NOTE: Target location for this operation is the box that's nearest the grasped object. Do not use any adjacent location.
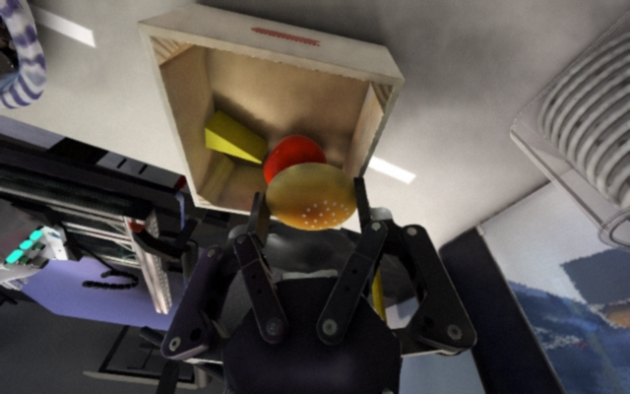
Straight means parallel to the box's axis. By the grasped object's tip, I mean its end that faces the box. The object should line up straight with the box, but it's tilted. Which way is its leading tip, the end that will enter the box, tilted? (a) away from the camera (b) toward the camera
b
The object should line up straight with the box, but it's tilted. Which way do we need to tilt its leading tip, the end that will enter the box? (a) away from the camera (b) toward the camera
a
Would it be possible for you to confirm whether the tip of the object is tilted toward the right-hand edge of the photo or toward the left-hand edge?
It is tilted toward the left-hand edge.
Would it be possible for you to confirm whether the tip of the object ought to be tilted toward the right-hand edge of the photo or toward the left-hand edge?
It ought to be tilted toward the right-hand edge.
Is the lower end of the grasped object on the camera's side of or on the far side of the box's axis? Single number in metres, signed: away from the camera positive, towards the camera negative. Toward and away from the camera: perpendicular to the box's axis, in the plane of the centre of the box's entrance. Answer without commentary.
0.0230
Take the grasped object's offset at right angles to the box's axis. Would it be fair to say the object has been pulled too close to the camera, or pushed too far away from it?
pushed
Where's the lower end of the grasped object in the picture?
(312, 195)
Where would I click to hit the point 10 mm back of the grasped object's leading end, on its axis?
(312, 205)
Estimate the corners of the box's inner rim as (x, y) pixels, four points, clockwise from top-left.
(148, 34), (395, 86), (337, 226), (198, 203)
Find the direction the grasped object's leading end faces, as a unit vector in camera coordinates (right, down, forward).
[-0.01, -0.76, 0.65]
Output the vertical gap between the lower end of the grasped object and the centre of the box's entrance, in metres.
0.0034
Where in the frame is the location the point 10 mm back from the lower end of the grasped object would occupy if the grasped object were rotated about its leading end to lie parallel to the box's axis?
(311, 205)
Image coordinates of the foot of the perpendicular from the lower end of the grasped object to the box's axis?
(271, 163)
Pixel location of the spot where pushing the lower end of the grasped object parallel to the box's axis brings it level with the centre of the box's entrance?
(312, 192)
